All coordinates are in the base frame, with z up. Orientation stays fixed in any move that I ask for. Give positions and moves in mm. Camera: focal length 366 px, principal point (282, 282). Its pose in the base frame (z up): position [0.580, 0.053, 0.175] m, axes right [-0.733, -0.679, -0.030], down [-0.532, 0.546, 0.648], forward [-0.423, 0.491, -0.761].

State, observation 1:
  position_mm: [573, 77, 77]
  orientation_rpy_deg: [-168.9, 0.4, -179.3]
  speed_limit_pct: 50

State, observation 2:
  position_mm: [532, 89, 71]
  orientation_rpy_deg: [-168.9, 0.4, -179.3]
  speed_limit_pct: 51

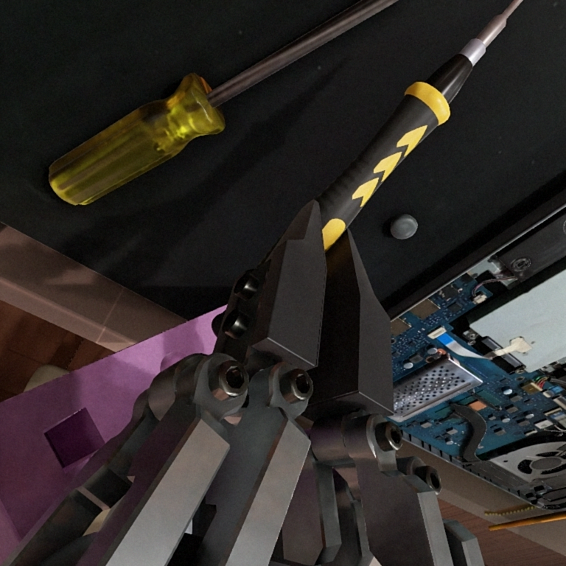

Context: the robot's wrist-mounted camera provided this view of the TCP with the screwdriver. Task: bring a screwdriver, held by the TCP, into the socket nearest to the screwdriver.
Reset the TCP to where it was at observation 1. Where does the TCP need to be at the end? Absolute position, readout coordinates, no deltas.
[573, 77, 77]
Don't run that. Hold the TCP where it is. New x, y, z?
[532, 89, 71]
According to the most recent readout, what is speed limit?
51%
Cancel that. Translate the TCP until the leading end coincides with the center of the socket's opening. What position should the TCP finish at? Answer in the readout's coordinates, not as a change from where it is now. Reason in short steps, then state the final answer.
Now at [532, 89, 71]
Move by [0, 27, 2]
x: 532 + 0 = 532
y: 89 + 27 = 116
z: 71 + 2 = 73
=> [532, 116, 73]
